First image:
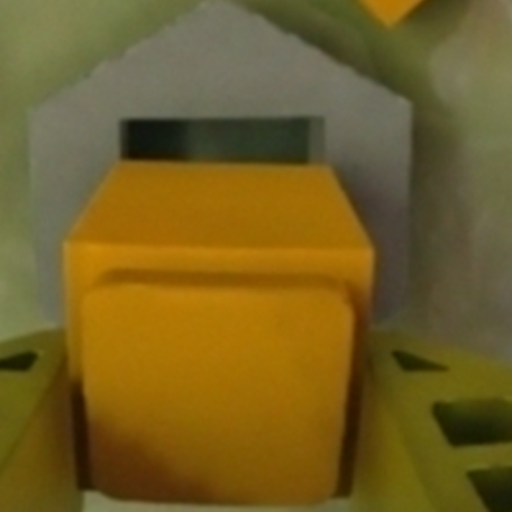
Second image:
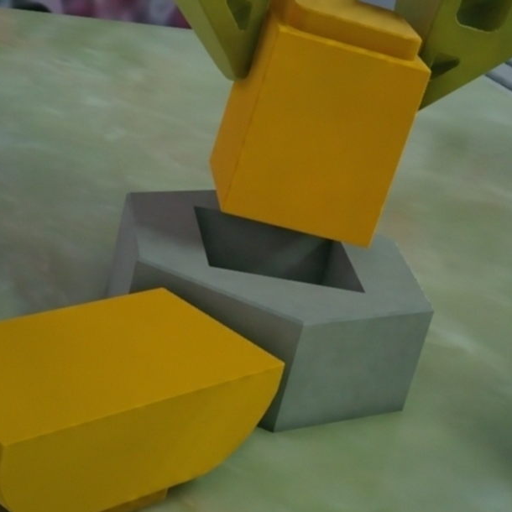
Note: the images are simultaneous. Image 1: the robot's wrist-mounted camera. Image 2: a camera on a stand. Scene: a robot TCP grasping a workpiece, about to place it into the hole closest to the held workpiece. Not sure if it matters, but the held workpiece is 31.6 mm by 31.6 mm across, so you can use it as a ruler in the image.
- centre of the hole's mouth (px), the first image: [223, 217]
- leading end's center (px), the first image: [221, 263]
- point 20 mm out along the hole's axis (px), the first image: [230, 257]
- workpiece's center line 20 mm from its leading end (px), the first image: [219, 316]
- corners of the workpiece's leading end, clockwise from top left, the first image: [117, 160], [330, 165], [318, 356], [119, 350]
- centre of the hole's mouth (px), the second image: [276, 247]
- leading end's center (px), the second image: [285, 203]
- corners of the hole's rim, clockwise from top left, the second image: [193, 205], [336, 231], [365, 293], [208, 266]
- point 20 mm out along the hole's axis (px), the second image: [299, 159]
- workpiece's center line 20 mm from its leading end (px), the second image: [314, 115]
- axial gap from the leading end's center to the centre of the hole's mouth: 8 mm
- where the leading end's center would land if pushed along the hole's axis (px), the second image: [276, 239]
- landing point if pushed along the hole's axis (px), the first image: [218, 247]

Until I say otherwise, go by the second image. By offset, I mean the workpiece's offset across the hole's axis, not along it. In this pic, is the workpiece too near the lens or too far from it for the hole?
Too far

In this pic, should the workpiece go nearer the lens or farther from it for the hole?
Nearer

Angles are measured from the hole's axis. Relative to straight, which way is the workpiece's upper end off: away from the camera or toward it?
Its upper end is off away from the camera.

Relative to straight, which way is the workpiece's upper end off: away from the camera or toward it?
Its upper end is off away from the camera.

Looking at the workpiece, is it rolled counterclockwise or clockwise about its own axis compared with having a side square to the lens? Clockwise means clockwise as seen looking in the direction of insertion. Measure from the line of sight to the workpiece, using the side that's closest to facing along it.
counterclockwise

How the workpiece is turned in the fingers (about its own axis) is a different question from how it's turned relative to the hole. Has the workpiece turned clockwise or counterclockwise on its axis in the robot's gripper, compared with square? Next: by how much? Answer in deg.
clockwise, 1.3 degrees

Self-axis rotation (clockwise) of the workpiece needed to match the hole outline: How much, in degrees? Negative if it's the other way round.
-1.8

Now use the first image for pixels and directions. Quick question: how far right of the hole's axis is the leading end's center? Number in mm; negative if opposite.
-1

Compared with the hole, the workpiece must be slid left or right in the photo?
Right
